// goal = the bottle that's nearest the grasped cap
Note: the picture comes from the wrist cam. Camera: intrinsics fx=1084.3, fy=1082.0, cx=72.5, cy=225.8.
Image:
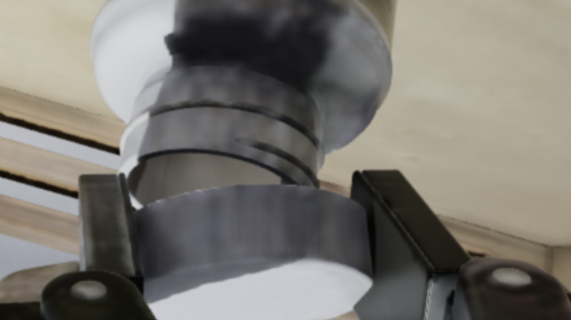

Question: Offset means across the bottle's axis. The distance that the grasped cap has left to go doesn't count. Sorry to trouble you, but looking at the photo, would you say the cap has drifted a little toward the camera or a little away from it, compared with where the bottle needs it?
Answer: toward
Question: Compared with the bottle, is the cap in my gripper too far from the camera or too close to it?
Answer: It's too close to the camera.
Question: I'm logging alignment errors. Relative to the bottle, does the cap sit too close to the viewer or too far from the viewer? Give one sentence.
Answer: It sits too close to the viewer.
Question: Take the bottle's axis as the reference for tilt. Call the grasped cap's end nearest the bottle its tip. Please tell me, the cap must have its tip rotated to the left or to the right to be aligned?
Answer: To the right.
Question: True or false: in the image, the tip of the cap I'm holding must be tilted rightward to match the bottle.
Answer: True
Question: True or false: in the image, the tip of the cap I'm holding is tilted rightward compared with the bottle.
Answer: False
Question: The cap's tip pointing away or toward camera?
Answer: toward
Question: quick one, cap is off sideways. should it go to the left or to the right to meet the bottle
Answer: to the left
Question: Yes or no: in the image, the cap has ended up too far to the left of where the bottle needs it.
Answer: No
